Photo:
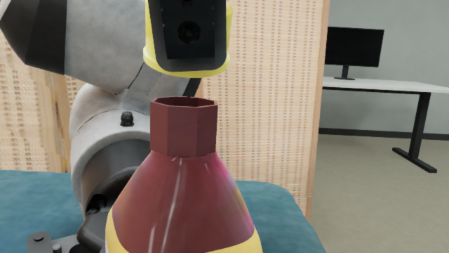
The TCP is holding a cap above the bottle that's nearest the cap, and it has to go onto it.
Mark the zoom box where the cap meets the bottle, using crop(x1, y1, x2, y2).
crop(110, 10, 230, 130)
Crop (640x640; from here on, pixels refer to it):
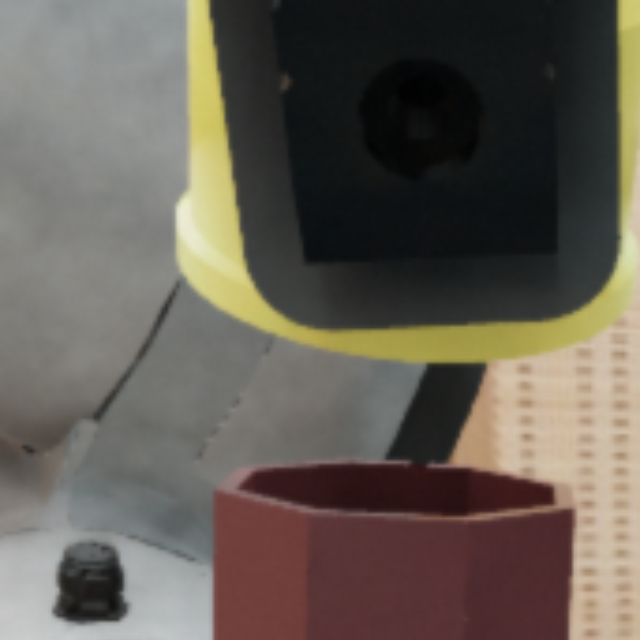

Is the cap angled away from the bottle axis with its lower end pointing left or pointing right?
left

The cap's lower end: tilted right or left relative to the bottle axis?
left

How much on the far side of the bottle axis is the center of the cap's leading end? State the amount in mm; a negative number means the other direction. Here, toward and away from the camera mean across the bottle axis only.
-0.7

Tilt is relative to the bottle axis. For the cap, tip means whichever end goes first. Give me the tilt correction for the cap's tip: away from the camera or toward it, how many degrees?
Toward the camera, 21°

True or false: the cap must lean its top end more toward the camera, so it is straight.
False

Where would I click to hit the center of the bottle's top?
(402, 485)

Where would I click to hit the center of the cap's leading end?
(408, 267)

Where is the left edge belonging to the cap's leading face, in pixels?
(173, 248)

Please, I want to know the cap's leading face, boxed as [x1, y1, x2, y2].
[178, 182, 631, 371]

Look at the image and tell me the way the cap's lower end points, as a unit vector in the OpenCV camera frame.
[-0.12, 0.82, 0.56]

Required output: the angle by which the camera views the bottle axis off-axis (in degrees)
81°

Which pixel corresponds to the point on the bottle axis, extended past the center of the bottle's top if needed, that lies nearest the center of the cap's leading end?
(408, 267)

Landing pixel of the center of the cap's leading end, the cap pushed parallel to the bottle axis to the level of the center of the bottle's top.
(402, 487)

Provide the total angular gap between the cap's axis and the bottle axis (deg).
21°
